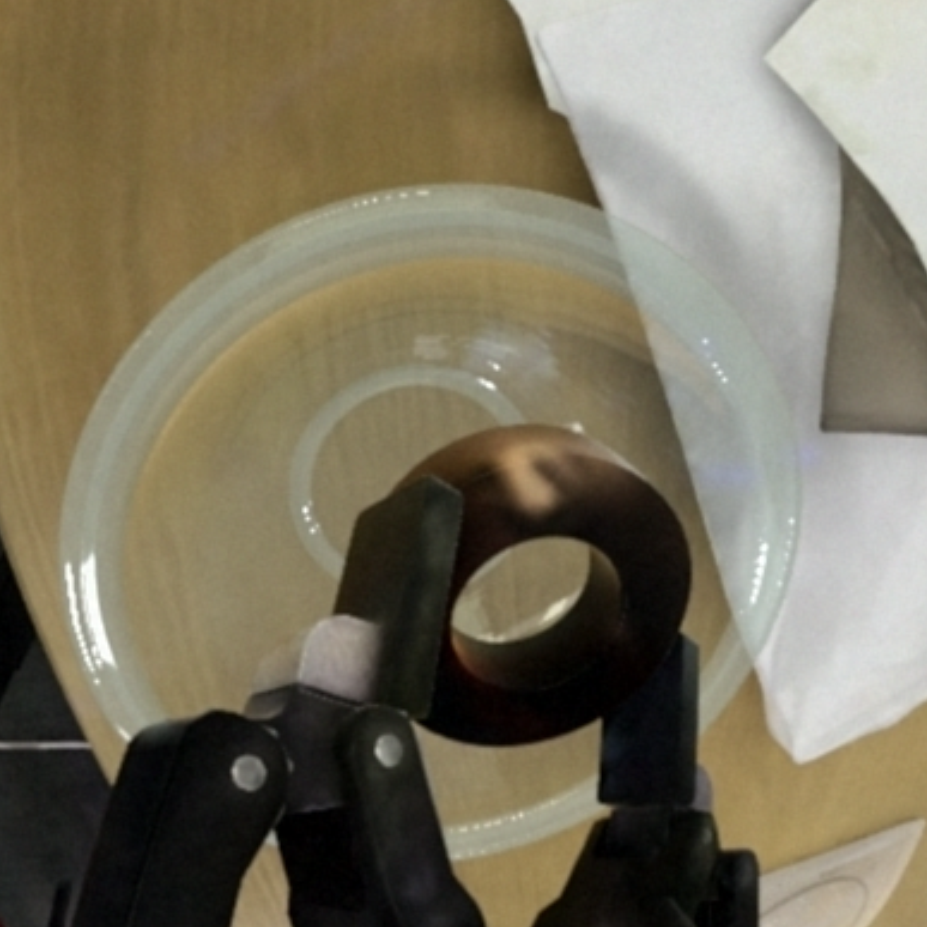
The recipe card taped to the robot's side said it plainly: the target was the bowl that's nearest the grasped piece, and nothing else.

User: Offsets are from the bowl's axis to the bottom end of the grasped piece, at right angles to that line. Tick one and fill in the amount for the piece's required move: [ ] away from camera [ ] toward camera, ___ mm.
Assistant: Away from camera, 8 mm
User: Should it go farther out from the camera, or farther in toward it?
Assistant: Farther out from the camera, 8 mm.
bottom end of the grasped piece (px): (512, 572)
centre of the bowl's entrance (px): (465, 615)
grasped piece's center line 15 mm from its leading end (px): (534, 609)
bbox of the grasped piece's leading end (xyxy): [356, 422, 652, 695]
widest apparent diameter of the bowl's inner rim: 690 px
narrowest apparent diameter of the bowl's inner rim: 598 px
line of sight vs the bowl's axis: 35°
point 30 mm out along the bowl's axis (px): (498, 699)
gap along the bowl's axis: 4 mm
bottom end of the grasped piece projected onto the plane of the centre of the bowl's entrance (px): (507, 563)
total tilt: 1°
